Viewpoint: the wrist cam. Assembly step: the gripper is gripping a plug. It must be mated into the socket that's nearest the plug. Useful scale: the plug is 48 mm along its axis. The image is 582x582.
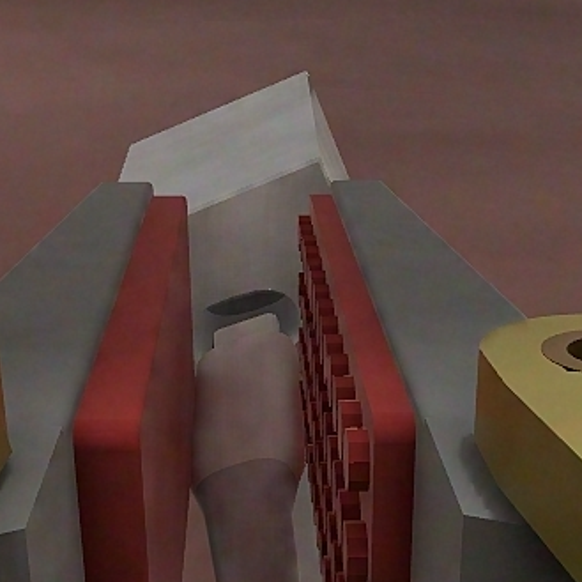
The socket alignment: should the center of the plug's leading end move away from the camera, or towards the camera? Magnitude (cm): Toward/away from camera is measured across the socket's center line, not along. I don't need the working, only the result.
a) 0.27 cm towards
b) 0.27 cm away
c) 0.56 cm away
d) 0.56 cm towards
c
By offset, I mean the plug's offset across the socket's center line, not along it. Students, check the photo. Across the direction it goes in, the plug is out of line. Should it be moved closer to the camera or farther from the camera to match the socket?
Farther
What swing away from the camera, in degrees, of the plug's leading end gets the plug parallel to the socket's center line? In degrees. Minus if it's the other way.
5
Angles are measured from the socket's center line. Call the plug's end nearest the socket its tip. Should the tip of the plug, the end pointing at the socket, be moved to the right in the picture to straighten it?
Yes
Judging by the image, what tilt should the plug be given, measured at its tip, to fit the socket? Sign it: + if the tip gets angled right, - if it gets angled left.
2°
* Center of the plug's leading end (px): (245, 326)
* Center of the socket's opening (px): (244, 332)
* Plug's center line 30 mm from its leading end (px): (255, 508)
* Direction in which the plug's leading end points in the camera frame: [-0.09, -0.59, 0.80]
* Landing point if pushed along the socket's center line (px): (246, 285)
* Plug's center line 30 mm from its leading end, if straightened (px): (242, 481)
